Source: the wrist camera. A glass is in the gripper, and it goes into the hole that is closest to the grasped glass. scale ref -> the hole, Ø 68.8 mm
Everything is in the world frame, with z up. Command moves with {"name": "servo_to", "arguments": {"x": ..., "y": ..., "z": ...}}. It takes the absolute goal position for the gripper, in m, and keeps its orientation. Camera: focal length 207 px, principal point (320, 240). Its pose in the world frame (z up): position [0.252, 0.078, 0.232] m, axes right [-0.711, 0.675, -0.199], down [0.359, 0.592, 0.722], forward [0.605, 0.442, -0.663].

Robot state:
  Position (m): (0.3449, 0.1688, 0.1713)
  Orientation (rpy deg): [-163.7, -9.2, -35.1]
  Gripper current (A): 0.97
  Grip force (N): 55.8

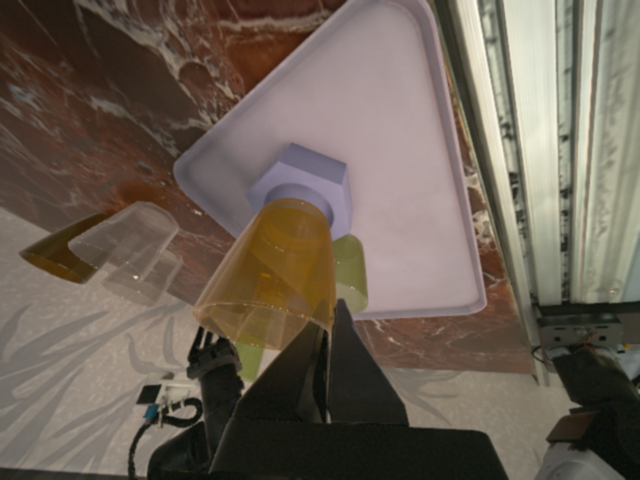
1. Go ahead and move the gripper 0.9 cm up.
{"name": "servo_to", "arguments": {"x": 0.3449, "y": 0.1688, "z": 0.1803}}
